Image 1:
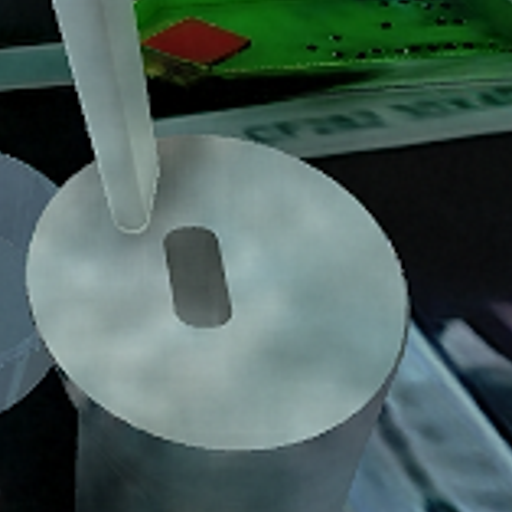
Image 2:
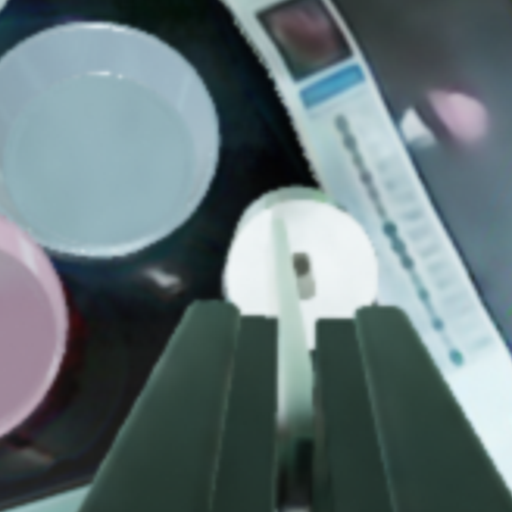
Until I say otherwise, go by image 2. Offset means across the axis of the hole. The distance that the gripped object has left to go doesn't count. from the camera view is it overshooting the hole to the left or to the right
to the left
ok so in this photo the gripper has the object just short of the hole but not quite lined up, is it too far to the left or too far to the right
too far to the left
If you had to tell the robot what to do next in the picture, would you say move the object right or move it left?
I'd say move it right.
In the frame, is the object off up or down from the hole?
up
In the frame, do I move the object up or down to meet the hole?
down
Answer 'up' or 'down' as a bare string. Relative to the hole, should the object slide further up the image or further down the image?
down
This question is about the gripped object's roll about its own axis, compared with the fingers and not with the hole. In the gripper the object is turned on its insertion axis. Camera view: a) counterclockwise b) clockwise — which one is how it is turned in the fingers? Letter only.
b
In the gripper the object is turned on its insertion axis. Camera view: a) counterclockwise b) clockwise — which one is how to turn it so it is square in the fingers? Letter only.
a
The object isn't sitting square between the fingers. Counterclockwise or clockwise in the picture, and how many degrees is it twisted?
Clockwise, 6.6°
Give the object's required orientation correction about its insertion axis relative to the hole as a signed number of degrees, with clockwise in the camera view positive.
-17.1°
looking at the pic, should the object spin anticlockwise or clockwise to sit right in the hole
anticlockwise
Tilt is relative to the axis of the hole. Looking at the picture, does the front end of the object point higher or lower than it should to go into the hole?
higher
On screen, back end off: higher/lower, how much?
Lower, 2.7°
